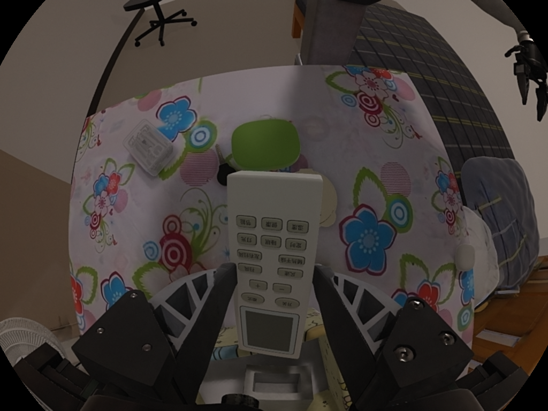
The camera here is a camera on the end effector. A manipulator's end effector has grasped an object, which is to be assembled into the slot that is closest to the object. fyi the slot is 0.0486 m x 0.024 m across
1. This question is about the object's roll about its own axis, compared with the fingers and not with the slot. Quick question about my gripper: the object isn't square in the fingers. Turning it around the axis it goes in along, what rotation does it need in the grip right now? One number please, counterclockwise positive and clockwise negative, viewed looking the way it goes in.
11°
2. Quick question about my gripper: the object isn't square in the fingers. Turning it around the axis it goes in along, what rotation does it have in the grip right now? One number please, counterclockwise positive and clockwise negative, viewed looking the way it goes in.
-11°
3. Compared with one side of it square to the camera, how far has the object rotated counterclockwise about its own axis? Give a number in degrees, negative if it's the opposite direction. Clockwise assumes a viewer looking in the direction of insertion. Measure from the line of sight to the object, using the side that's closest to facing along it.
-10
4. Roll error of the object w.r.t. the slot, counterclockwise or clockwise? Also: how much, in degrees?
9° clockwise
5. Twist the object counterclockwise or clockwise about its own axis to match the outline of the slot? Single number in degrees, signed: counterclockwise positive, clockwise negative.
9
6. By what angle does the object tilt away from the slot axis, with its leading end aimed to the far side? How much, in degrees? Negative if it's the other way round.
-6
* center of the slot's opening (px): [277, 383]
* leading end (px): [270, 345]
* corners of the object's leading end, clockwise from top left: [245, 331], [301, 340], [298, 359], [238, 349]
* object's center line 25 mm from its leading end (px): [271, 324]
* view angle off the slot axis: 21°
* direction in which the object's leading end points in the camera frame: [-0.03, 0.96, 0.26]
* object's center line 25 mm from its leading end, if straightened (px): [271, 327]
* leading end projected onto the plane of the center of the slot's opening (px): [269, 383]
